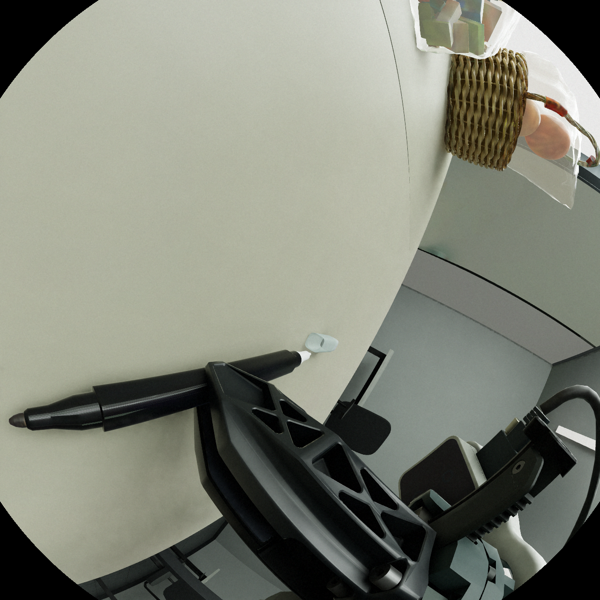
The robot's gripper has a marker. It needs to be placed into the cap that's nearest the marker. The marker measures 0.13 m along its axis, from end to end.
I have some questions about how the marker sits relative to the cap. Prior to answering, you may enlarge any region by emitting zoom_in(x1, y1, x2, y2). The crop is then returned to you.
zoom_in(270, 290, 370, 390)
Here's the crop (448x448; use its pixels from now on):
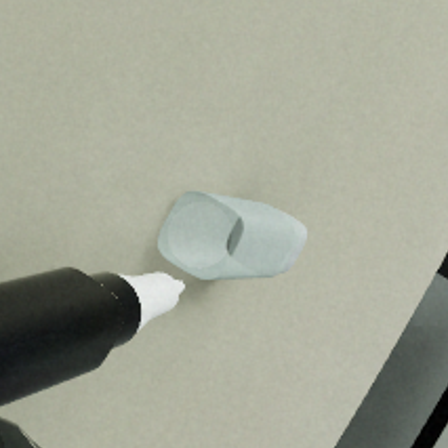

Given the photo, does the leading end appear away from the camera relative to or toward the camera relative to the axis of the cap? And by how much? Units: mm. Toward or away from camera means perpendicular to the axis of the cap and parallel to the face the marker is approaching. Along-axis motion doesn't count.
Toward, 2 mm
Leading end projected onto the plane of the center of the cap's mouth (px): (210, 284)

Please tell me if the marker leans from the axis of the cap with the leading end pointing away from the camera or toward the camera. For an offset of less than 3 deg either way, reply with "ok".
Toward
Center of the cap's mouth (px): (199, 234)
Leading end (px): (181, 285)
